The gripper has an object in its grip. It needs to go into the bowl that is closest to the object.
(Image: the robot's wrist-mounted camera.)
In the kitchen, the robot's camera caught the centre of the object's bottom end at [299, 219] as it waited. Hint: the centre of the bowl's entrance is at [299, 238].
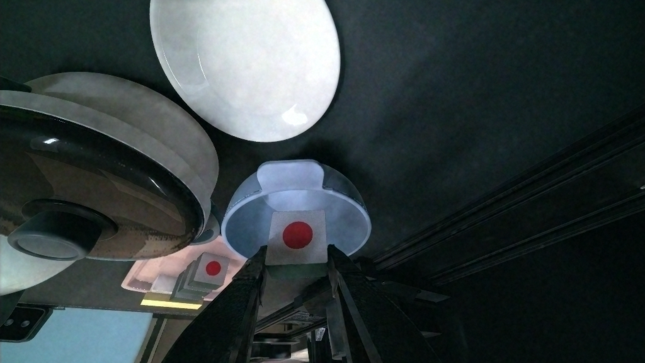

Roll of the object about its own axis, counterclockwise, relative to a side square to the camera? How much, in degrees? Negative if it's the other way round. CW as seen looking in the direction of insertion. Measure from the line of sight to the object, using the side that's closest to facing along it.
4.0

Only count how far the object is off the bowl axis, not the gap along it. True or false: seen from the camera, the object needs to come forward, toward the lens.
False

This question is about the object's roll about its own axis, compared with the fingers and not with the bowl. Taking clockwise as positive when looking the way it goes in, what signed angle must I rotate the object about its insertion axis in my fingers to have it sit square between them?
5.9°

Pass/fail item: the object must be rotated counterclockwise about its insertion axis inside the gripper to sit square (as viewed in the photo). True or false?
False

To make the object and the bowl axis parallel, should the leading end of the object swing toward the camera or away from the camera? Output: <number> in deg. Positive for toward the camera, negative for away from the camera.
-1.1

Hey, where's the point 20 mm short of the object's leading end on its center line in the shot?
[299, 245]

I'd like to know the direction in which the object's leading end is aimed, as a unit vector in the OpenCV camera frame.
[-0.06, -0.72, 0.70]

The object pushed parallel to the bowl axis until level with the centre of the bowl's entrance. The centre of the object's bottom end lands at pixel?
[299, 217]

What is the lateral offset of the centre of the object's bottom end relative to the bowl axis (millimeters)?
28.5
